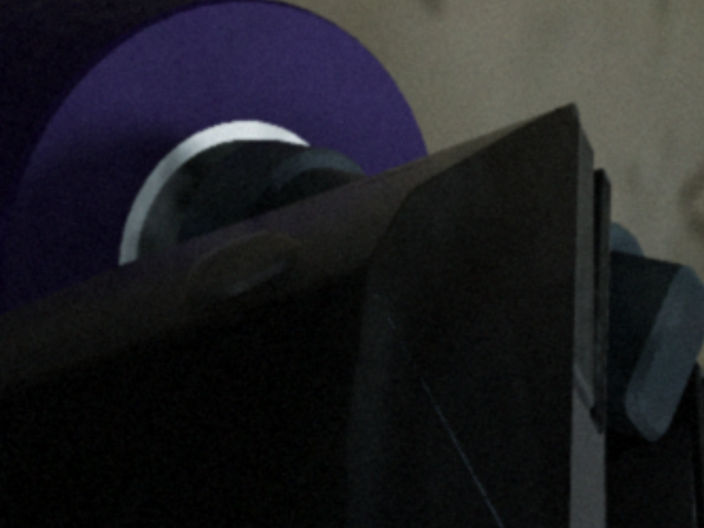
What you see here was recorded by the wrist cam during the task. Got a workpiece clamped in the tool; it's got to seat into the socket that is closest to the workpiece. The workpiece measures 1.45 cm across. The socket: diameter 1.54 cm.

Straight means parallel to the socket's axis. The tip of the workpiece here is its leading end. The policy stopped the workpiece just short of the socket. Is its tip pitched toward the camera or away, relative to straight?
Its tip is pitched toward the camera.

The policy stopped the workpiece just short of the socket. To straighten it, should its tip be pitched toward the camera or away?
Its tip should be pitched away from the camera.

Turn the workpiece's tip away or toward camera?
away

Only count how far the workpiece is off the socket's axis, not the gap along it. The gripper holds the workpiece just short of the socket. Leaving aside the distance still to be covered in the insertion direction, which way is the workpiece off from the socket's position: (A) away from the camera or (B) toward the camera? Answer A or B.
B

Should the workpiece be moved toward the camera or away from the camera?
away from the camera

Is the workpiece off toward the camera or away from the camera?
toward the camera
